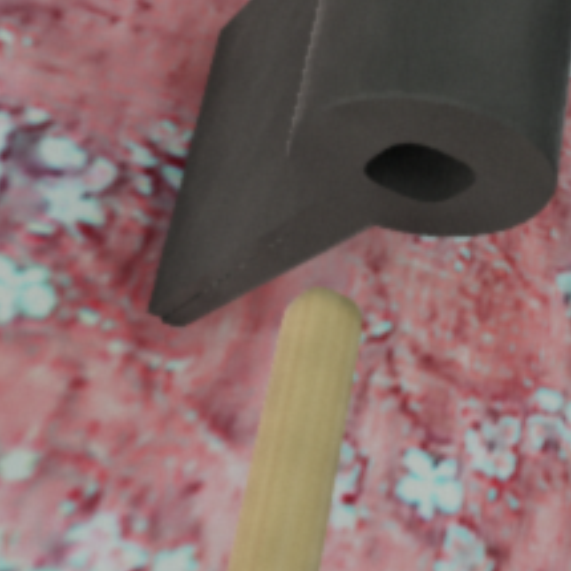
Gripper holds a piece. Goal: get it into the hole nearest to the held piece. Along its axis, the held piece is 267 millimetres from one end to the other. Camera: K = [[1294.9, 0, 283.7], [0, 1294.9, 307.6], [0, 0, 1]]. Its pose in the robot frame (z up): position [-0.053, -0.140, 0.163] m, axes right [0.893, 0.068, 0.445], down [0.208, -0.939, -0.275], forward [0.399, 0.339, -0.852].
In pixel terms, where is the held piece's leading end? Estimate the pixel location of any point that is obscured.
(327, 298)
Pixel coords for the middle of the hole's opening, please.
(419, 173)
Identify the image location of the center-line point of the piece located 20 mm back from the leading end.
(288, 492)
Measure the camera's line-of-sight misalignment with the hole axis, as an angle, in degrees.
60.2°
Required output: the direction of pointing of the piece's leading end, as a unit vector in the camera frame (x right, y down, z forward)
[0.18, -0.84, 0.52]
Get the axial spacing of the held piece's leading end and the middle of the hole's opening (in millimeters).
16.5 mm
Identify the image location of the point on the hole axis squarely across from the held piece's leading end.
(394, 322)
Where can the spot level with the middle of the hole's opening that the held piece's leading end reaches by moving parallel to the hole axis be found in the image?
(356, 147)
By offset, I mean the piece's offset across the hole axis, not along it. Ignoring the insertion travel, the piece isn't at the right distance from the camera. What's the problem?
It's too close to the camera.
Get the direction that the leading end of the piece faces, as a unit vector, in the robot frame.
[0.19, 0.97, -0.13]
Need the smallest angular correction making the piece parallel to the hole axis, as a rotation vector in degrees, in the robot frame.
[7, -1, 4]
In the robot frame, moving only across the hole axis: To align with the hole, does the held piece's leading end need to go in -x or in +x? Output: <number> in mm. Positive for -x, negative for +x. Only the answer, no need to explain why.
-7.2
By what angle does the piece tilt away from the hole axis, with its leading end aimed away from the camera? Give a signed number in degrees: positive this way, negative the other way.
8.2
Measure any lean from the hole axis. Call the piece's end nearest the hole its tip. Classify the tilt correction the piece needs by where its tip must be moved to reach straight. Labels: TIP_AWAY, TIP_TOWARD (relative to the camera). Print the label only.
TIP_TOWARD
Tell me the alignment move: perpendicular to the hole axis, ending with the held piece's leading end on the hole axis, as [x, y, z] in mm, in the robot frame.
[7.2, -1.0, 0.3]
